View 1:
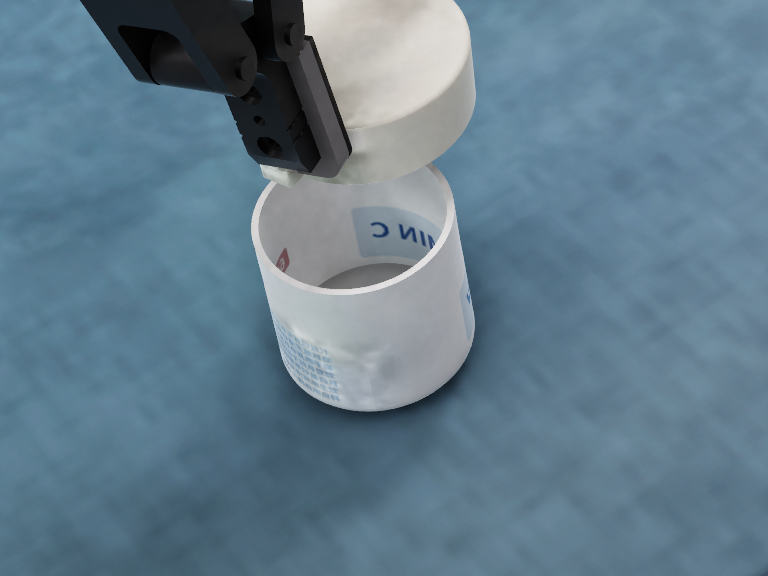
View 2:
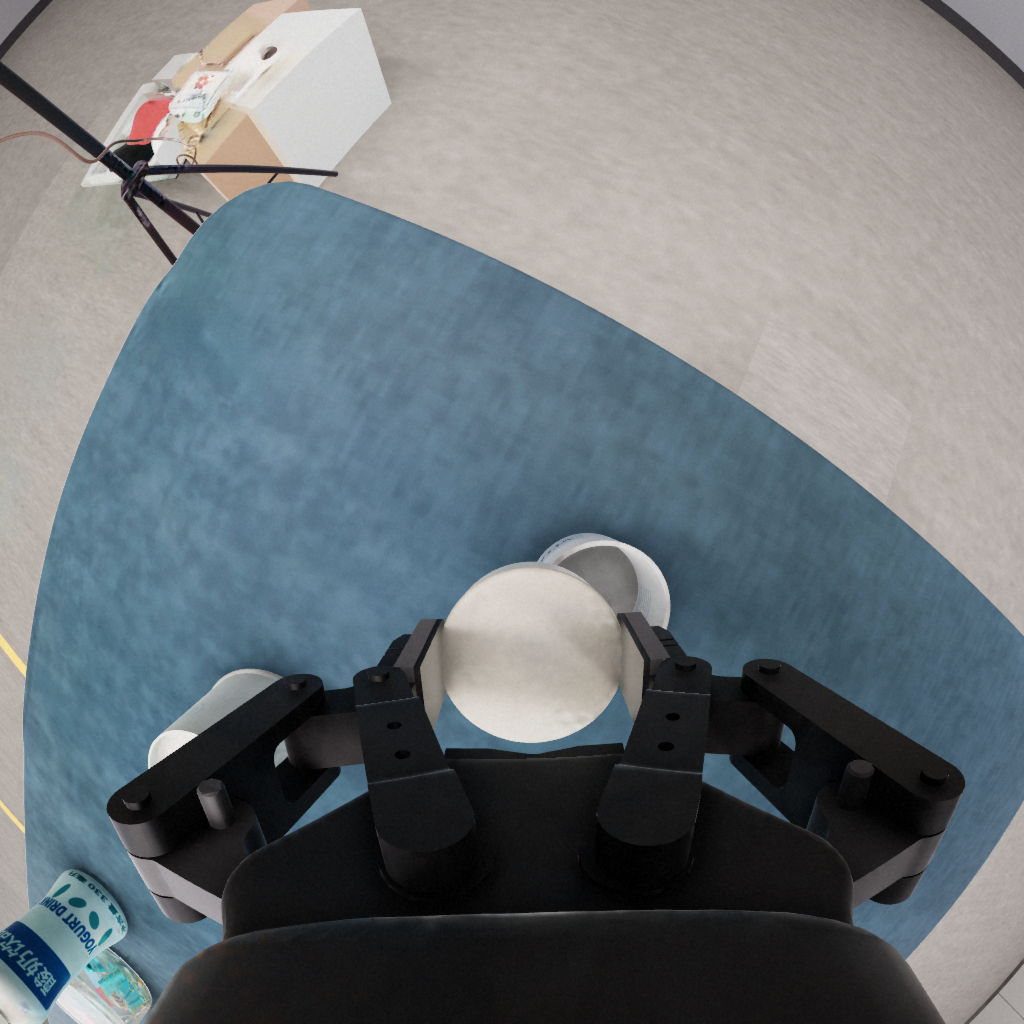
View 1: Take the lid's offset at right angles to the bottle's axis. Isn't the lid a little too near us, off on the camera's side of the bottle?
No
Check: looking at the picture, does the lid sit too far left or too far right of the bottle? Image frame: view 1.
Too far right
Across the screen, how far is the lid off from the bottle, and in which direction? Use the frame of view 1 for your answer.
8 mm to the right
